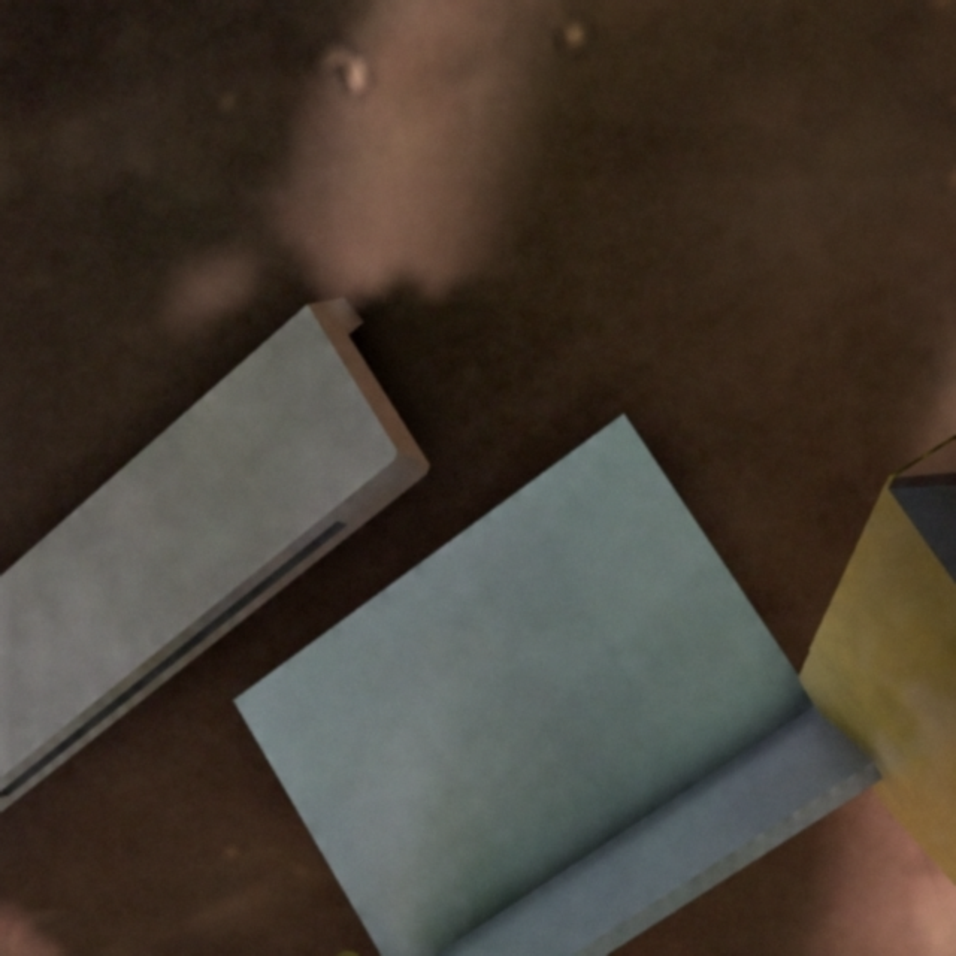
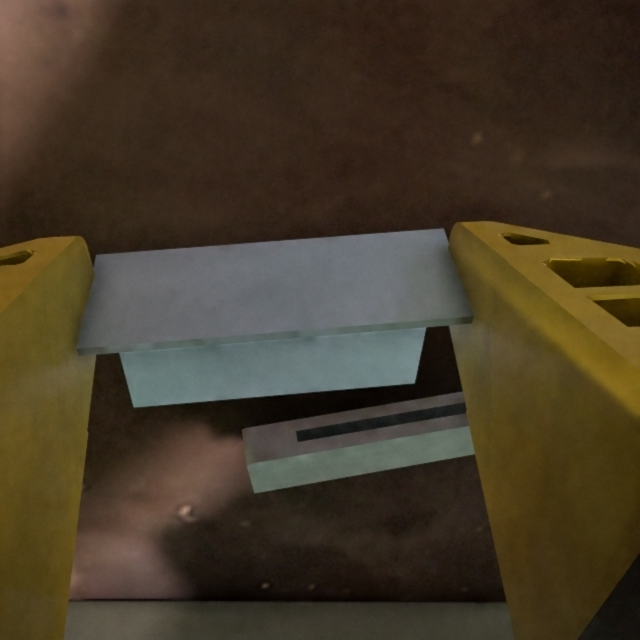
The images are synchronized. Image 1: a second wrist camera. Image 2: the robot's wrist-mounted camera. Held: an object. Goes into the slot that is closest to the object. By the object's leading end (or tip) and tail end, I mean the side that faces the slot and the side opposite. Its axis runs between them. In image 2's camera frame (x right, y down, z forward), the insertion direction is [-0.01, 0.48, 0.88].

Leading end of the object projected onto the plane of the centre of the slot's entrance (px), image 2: [277, 404]
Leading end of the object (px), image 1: [422, 562]
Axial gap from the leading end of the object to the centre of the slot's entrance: 6.5 mm
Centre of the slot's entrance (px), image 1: [160, 668]
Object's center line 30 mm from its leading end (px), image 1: [580, 786]
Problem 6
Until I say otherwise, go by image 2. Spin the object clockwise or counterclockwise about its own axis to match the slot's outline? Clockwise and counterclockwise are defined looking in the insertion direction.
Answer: Counterclockwise
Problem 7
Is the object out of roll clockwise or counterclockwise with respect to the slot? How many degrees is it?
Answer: Clockwise, 5 deg
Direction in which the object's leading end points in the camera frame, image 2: [0.02, 0.70, 0.72]
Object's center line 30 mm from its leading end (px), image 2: [262, 281]
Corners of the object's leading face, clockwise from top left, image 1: [232, 700], [623, 413], [623, 414], [238, 697]
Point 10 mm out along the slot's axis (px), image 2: [442, 394]
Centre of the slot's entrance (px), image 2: [434, 413]
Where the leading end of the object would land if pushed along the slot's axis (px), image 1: [395, 516]
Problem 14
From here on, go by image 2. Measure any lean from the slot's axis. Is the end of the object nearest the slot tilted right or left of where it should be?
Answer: right
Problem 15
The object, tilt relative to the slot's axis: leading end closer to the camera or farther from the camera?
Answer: Closer
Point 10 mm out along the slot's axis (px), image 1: [193, 746]
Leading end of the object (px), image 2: [275, 392]
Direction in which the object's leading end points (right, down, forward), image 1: [-0.58, -0.81, 0.11]
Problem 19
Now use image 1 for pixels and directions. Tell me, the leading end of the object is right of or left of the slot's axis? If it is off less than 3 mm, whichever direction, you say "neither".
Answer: Right
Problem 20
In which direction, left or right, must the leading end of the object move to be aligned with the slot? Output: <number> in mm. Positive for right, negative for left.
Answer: -31.1
